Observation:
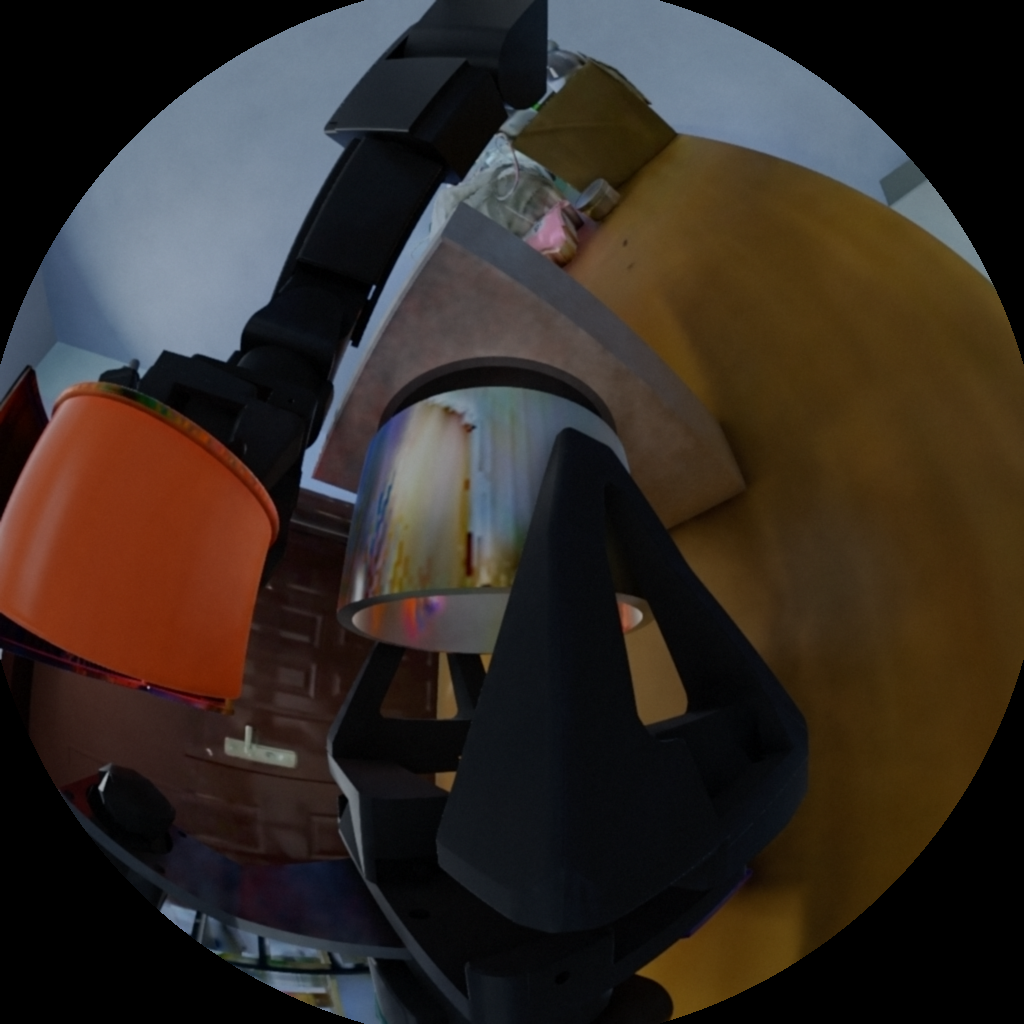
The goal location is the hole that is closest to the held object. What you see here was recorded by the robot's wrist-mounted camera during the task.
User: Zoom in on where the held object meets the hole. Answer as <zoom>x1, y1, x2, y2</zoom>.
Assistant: <zoom>280, 260, 790, 770</zoom>
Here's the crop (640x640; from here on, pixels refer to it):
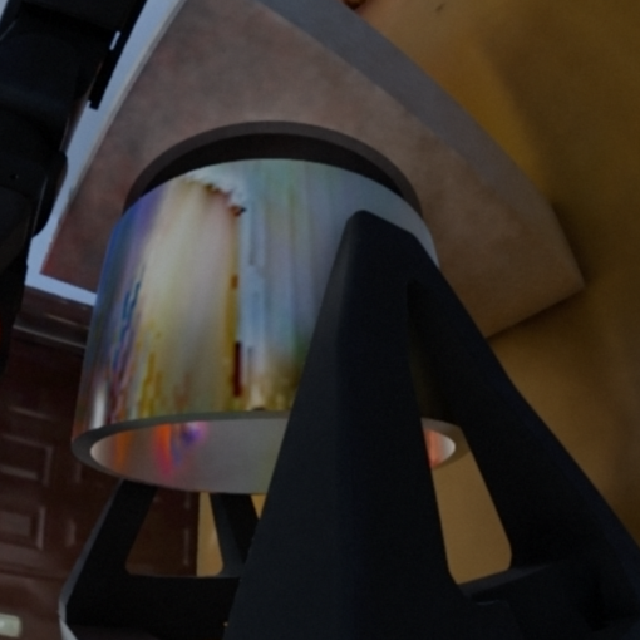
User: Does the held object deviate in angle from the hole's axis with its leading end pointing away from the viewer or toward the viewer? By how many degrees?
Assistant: 1° toward
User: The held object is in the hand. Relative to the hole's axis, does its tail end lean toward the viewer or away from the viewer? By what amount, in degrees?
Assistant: 1° away
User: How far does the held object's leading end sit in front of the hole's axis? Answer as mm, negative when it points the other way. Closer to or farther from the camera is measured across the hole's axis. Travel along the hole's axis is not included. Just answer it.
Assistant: 11.1
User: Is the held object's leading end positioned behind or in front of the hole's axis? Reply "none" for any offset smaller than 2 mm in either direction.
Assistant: In front
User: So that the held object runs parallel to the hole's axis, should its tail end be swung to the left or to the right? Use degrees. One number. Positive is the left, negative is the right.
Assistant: 1
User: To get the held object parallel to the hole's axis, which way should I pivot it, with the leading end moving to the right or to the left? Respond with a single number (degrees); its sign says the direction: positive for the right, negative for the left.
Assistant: 1
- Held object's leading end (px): [270, 284]
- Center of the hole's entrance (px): [272, 246]
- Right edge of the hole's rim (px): [407, 249]
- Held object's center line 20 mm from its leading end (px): [271, 356]
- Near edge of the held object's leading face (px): [272, 159]
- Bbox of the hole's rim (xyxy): [133, 133, 411, 317]
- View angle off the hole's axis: 50°
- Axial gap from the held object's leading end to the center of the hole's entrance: 22.2 mm
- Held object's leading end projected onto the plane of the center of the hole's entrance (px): [271, 221]
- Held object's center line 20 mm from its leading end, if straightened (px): [269, 355]
